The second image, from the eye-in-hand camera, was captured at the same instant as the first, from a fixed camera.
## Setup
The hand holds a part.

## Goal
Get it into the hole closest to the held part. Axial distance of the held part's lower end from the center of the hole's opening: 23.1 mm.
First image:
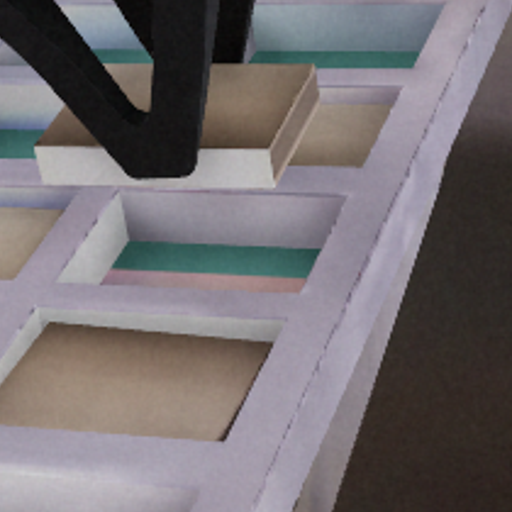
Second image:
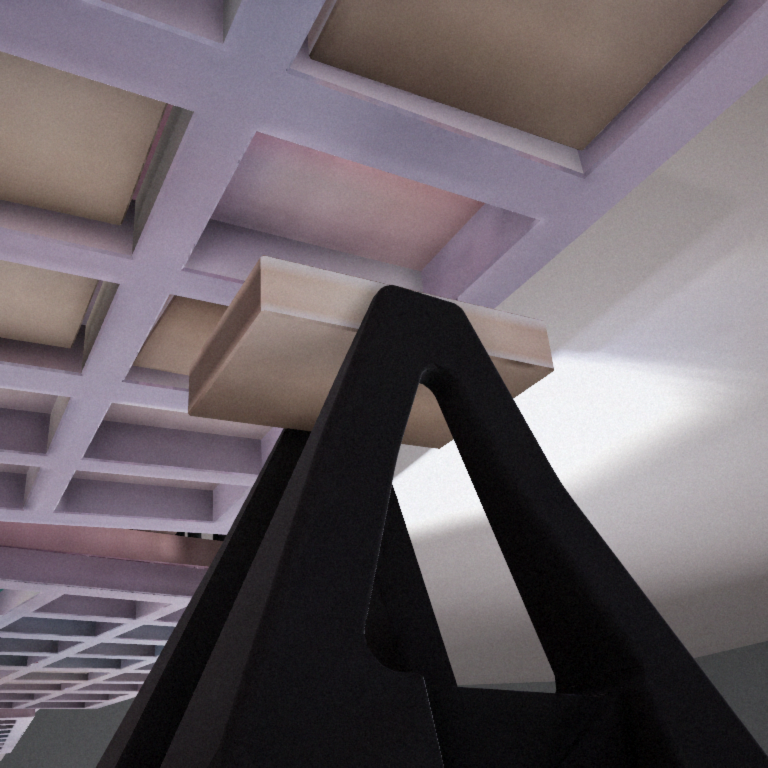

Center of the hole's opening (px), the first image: (203, 238)
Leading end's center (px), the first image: (184, 143)
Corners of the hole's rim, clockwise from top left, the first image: (118, 189), (348, 197), (299, 294), (52, 281)
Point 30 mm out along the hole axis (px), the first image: (182, 119)
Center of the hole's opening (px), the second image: (357, 244)
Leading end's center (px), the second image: (364, 343)
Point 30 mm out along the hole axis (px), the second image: (369, 382)
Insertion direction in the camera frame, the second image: [-0.09, -0.89, 0.45]
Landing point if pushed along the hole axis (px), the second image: (355, 238)
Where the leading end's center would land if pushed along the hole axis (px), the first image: (199, 234)
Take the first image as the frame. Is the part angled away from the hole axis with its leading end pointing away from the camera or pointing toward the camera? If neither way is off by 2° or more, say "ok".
ok
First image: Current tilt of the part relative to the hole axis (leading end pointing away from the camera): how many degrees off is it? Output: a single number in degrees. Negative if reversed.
1
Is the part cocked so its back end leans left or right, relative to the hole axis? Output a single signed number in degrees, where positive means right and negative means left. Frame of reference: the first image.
-1
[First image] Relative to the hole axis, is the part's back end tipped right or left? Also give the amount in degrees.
Left, 1°
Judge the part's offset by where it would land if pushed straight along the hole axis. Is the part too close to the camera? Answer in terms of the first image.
No.
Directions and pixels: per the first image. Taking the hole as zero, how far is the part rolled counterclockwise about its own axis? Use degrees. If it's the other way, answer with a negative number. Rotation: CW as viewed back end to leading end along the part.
1
